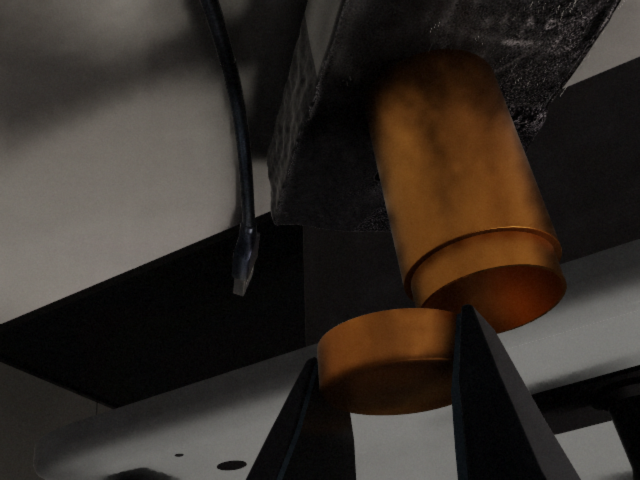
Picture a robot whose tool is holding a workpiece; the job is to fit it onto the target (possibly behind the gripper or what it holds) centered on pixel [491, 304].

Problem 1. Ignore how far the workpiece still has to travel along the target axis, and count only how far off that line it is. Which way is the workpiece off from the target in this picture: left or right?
left
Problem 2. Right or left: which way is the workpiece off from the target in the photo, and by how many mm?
Left, 20.6 mm
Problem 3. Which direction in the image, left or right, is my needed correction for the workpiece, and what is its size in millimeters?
Right, 20.6 mm
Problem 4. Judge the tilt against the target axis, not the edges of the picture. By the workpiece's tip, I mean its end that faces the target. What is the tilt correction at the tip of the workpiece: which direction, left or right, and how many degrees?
Left, 3.9°
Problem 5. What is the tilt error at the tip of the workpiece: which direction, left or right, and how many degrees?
Right, 3.9°
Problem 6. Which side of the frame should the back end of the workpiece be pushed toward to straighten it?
Right
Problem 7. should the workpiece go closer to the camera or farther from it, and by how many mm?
closer to the camera, 1.3 mm
